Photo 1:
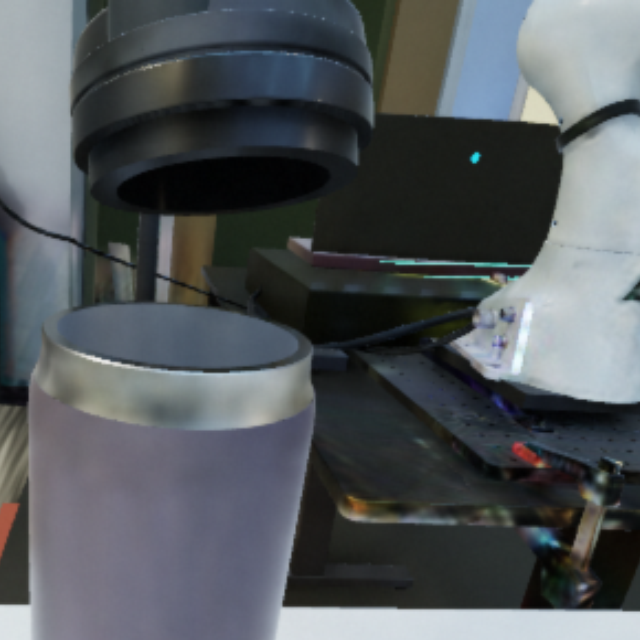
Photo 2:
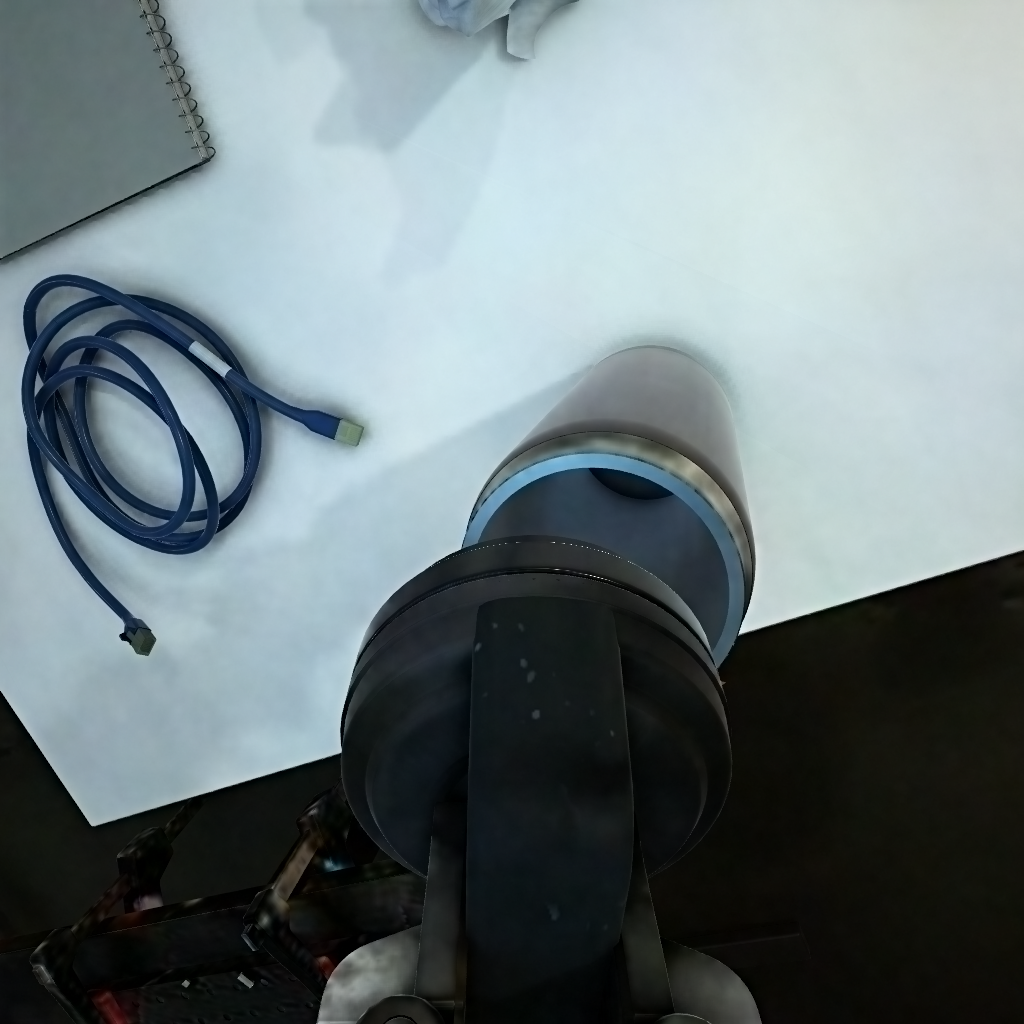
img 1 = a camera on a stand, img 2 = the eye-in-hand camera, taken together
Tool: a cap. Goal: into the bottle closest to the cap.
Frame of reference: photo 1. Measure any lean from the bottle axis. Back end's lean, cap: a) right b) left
b

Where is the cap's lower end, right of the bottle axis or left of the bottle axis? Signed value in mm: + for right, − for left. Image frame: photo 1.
9

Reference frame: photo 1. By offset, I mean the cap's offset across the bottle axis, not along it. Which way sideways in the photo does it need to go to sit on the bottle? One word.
left

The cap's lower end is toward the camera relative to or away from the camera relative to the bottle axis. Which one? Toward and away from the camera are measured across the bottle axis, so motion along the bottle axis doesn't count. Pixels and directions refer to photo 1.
Toward

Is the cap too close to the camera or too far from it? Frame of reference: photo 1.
Too close

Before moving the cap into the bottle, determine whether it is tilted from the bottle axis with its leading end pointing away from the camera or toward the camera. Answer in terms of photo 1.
Toward

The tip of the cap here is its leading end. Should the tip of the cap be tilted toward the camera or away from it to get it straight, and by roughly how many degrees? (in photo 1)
Away from the camera, 15°
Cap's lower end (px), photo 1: [221, 188]
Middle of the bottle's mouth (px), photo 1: [178, 329]
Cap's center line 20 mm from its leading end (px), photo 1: [218, 110]
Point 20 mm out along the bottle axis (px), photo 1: [183, 260]
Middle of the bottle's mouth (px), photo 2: [595, 592]
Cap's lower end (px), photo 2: [533, 665]
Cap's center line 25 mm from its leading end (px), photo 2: [534, 751]
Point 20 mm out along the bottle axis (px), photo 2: [584, 625]
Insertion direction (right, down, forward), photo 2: [0.23, -0.32, 0.92]
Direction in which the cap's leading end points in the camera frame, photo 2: [0.01, -0.50, 0.86]
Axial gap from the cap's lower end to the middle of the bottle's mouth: 40 mm
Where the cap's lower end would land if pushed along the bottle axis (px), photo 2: [563, 591]
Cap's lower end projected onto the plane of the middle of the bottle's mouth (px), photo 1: [207, 334]

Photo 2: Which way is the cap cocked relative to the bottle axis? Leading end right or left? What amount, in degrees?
15° left

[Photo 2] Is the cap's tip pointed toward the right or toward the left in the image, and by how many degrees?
Toward the left, 15°
